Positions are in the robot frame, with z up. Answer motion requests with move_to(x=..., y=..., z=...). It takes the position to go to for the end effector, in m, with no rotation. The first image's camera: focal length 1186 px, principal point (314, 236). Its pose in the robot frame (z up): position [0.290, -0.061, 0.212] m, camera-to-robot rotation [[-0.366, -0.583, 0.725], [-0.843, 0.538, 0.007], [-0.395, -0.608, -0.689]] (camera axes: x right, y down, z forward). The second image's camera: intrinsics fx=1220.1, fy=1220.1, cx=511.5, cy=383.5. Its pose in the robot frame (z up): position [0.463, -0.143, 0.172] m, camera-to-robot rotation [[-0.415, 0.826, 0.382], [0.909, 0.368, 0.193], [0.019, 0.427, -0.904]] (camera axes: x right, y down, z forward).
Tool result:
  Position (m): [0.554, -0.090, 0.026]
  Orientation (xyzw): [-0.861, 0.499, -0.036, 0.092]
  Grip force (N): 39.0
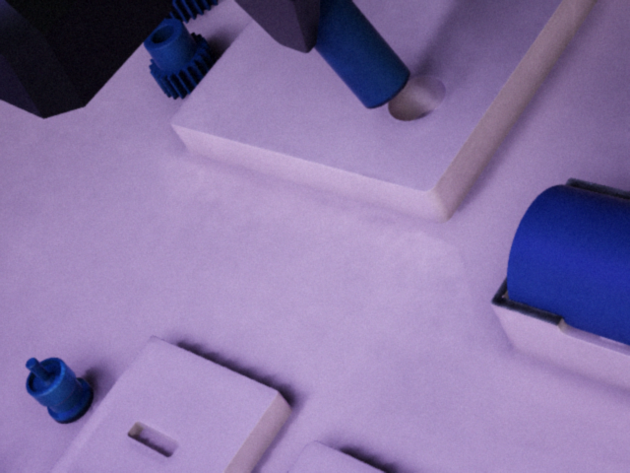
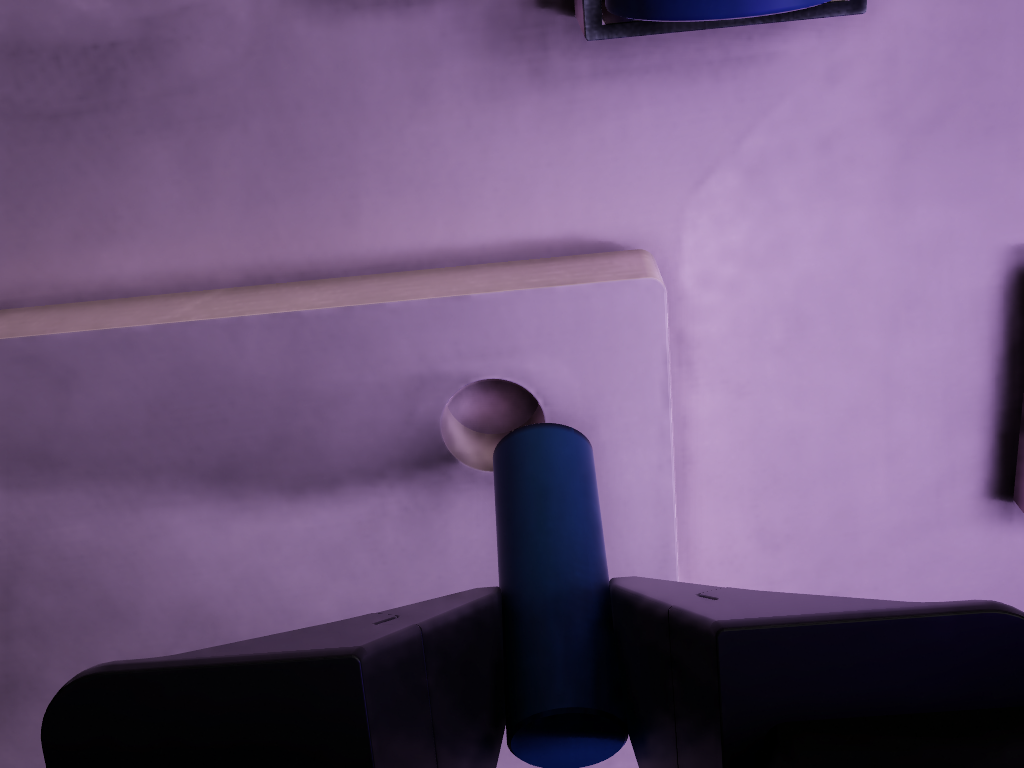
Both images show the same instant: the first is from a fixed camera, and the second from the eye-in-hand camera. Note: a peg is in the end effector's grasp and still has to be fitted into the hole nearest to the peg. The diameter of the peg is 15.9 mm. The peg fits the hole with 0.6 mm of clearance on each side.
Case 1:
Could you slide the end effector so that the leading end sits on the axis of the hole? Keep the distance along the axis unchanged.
move_to(x=0.558, y=-0.097, z=0.026)
